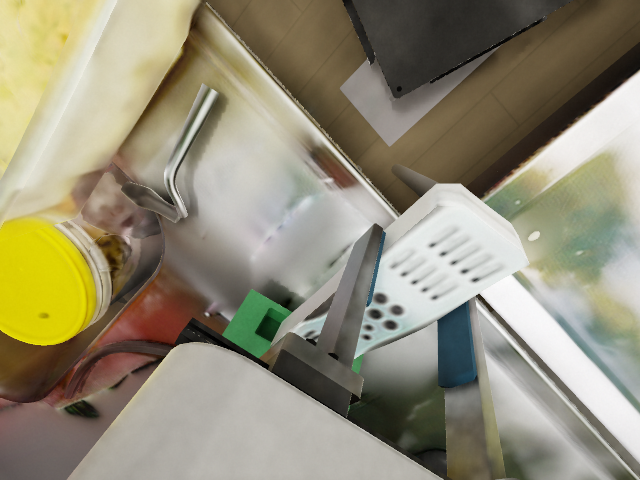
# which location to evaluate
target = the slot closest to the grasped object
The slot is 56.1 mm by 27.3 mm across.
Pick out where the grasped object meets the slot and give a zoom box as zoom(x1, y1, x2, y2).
zoom(170, 130, 520, 480)
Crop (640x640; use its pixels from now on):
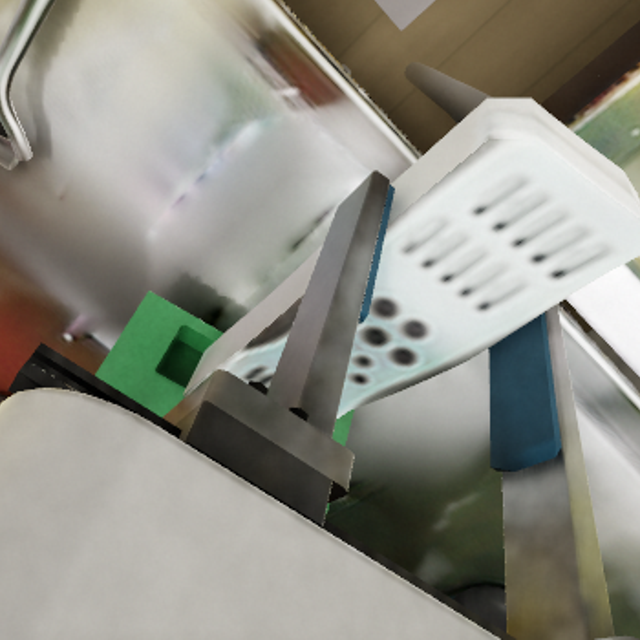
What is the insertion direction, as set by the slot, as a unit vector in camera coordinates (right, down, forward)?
[-0.39, 0.55, 0.73]
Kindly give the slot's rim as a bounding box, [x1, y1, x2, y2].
[154, 322, 280, 431]
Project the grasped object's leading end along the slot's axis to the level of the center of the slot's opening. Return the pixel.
x=238, y=408
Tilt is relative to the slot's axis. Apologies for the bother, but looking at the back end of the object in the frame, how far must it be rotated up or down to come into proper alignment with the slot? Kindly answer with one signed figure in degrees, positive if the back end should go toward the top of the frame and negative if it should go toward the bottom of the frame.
-6°
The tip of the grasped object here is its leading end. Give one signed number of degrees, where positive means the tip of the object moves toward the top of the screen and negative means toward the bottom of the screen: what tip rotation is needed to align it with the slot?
6
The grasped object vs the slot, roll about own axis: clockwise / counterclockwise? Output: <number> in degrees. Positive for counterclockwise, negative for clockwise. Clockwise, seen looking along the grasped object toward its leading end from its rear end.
1
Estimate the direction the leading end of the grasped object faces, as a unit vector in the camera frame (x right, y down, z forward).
[-0.54, 0.58, 0.61]
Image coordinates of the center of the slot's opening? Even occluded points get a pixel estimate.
x=220, y=375
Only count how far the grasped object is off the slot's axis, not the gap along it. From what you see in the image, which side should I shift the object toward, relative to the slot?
The left
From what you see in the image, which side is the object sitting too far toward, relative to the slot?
The right
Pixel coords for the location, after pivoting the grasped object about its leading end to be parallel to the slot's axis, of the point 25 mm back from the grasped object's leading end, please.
x=264, y=387
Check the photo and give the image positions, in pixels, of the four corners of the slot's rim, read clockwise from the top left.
x=181, y=322, x=280, y=379, x=260, y=431, x=154, y=371
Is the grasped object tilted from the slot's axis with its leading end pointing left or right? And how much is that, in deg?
Left, 10°
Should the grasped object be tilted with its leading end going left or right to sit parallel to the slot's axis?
Right
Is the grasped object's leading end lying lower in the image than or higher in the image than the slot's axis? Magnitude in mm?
Lower, 14 mm
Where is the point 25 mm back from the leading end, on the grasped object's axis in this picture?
x=273, y=383
